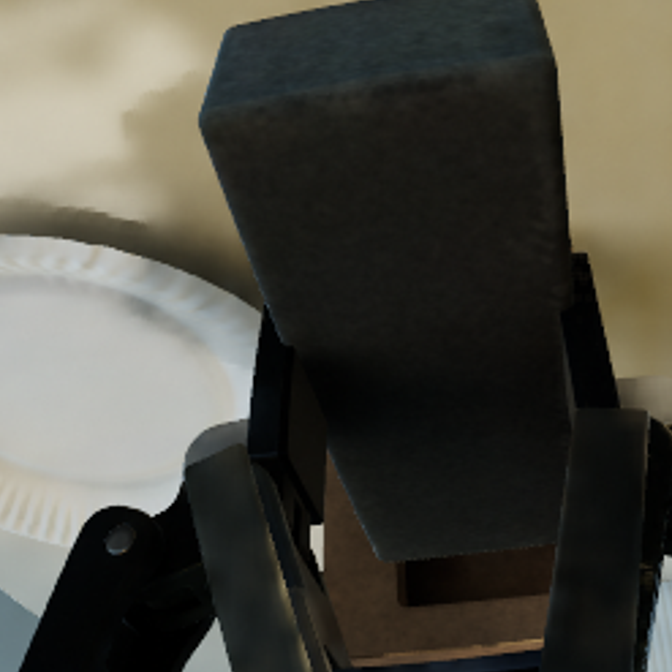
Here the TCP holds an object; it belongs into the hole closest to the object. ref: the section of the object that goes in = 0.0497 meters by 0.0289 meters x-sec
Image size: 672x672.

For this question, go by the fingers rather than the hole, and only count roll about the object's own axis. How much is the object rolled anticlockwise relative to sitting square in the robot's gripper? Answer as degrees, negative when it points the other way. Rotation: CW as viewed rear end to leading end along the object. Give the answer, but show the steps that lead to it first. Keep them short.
Across its leading end, its midline runs from (378, 518) to (577, 492)
Square in the fingers, that would run from (378, 517) to (577, 493)
So it's rolled about 1° anticlockwise
Answer: 1
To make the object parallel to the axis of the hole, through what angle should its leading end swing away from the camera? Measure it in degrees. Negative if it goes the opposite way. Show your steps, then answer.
Leading end at (477, 505)
50 mm back along its center line: (447, 373)
If it were straight, that would be at (450, 383)
The difference has a component of 10.9 px further from the camera
At about 4.05 px/mm, that's 10.9 / 4.05 = 2.7 mm
Its rear end leans asin(2.7 / 50) = 3° that way, so its leading end points nearer to the camera
Answer: 3
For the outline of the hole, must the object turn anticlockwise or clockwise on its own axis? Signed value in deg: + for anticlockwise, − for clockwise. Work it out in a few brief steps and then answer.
Across its leading end, its midline runs from (378, 518) to (577, 492)
Matched to the hole, that would run from (378, 516) to (577, 493)
So it's rolled about 1° anticlockwise
Answer: -1
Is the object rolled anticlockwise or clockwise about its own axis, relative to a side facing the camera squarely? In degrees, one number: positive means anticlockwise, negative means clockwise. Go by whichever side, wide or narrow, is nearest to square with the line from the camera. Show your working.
Across its leading end, its midline runs from (378, 518) to (577, 492)
Square to the camera, that would run from (379, 527) to (574, 483)
So it's rolled about 6° clockwise
Answer: -6
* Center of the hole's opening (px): (489, 547)
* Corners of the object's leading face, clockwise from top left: (377, 470), (568, 444), (585, 542), (379, 569)
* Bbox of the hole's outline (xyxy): [393, 486, 592, 610]
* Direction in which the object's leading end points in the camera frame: [0.10, 0.62, 0.78]
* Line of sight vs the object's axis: 32°
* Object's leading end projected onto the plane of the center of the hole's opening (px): (488, 556)
